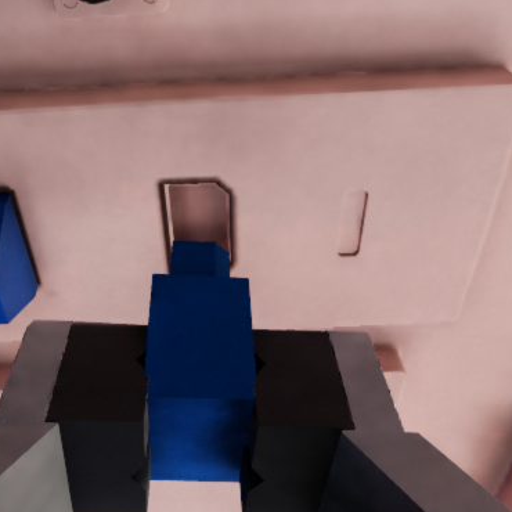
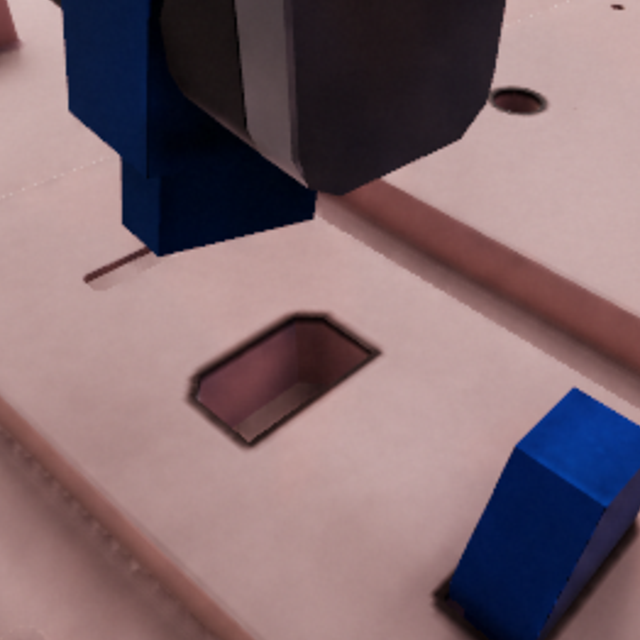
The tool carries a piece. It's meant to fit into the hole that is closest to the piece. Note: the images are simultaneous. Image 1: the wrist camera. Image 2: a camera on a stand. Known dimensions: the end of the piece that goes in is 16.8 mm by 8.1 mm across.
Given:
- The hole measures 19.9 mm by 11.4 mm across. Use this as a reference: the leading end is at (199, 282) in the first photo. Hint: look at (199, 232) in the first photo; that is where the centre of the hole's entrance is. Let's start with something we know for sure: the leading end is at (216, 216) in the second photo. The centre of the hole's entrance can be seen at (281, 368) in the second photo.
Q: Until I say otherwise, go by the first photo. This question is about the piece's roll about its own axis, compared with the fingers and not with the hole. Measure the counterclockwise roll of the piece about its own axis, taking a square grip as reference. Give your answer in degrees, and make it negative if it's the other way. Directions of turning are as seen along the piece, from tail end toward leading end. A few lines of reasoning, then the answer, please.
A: Across its leading end, its midline runs from (172, 281) to (226, 283)
Square in the fingers, that would run from (172, 281) to (226, 283)
So it's rolled about 0°
Answer: 0
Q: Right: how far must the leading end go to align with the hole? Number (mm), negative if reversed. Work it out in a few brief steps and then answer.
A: Leading end at (199, 282), hole at (199, 232)
Gap along the axis ≈ 24.0 mm
Pushed straight in, it lands at (197, 200)
Its miss has a component of 1.3 px left
Scale that way ≈ 5.5 px/mm
Offset = 1.3 / 5.5 = 0.2 mm
Answer: 0.2
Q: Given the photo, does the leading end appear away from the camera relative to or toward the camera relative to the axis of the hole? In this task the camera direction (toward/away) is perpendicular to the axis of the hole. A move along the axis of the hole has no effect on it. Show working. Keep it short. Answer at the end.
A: The first photo: leading end at (199, 282), hole at (199, 232)
The second photo: leading end at (216, 216), hole at (281, 368)
Let g be the gap along the axis, d the offset away from the first photo's camera, and s the offset to the right in the first photo
s ≈ -0.2 mm
In the first photo it looks 7.3 mm out along the axis: 0.54 g + 0.84 d = 7.3
In the second photo it looks -5.0 mm across the axis (right is positive): 0.78 d - 0.63 s = -5.0
Solving: g = 23.7 mm, d = -6.6 mm
Answer: Toward
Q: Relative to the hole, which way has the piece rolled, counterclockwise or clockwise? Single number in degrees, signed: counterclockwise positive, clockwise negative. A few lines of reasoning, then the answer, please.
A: Across its leading end, its midline runs from (172, 281) to (226, 283)
Matched to the hole, that would run from (172, 283) to (226, 282)
So it's rolled about 5° clockwise
Answer: -5
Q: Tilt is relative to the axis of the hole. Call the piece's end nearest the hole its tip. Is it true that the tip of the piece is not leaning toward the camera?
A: No
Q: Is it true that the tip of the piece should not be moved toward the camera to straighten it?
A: Yes
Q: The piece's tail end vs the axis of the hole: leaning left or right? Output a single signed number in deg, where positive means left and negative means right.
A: 2
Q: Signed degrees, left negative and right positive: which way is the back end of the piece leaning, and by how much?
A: -2°
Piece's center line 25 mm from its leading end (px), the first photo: (196, 440)
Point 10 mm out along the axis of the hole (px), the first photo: (200, 263)
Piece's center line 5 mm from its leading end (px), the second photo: (220, 165)
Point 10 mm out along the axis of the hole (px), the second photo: (277, 302)
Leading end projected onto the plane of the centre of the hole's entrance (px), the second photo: (237, 397)
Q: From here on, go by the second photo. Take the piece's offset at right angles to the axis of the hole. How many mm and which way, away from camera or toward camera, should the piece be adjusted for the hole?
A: 4.2 mm away from the camera.
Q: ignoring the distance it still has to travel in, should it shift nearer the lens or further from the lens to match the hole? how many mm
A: further from the lens, 4.2 mm
